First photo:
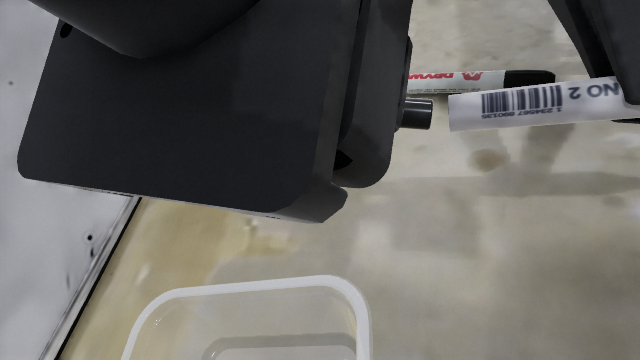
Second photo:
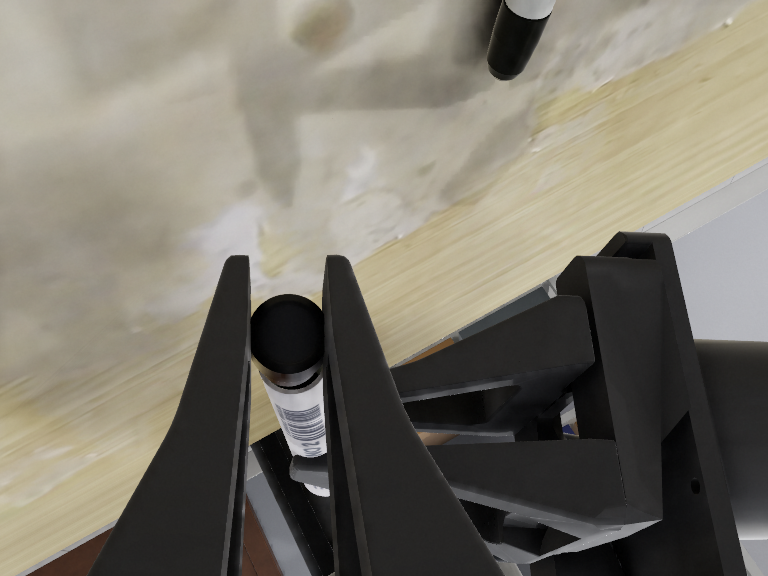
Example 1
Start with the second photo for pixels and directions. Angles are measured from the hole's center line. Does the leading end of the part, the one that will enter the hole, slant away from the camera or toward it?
away
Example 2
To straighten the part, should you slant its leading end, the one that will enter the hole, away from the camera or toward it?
toward
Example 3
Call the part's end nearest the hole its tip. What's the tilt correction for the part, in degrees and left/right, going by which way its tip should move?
3° right
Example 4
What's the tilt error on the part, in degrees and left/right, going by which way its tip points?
3° left
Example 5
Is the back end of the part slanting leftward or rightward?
It slants rightward.
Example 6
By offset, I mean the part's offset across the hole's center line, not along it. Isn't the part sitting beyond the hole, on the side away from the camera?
No
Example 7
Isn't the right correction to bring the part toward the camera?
No
